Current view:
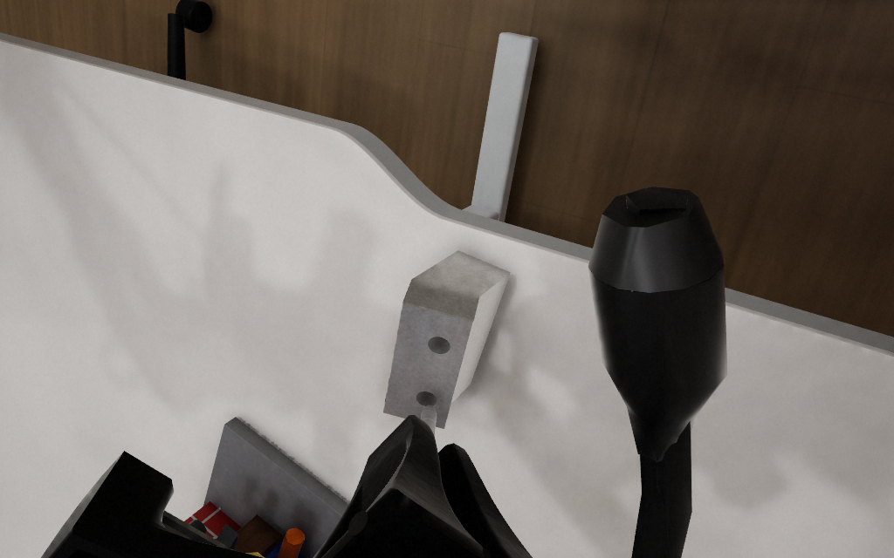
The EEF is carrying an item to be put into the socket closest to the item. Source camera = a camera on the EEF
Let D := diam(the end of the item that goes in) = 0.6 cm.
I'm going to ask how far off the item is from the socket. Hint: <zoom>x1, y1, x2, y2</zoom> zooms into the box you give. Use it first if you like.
<zoom>370, 350, 470, 450</zoom>
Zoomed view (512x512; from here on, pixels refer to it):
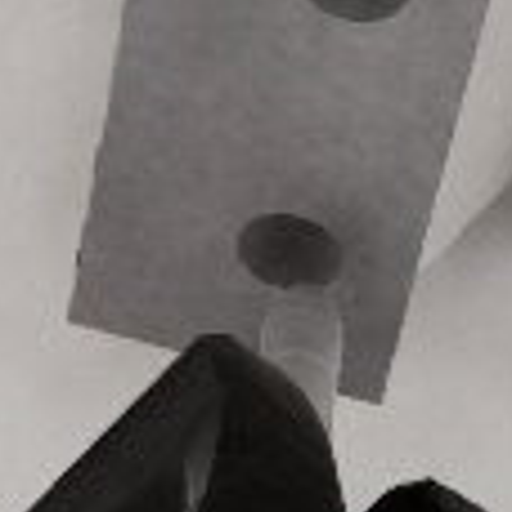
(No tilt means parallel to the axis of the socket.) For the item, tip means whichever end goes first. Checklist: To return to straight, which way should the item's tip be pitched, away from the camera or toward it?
The tip should be pitched 9° toward the camera.
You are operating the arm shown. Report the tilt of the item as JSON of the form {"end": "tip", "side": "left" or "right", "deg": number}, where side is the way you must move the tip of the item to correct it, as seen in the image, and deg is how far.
{"end": "tip", "side": "right", "deg": 5}
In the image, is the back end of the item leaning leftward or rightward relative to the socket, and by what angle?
Rightward, 5°
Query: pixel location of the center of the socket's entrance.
(289, 252)
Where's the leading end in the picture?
(307, 294)
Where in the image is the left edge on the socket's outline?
(236, 237)
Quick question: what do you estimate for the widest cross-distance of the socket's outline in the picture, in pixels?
109
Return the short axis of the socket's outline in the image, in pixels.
74
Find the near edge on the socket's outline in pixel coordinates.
(299, 216)
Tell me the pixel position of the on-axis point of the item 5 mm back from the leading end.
(302, 337)
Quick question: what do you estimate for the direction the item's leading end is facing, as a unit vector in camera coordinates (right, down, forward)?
[0.06, -0.48, 0.88]
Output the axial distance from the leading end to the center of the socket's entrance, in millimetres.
4
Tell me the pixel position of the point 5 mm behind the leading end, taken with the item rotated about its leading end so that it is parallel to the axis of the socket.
(294, 343)
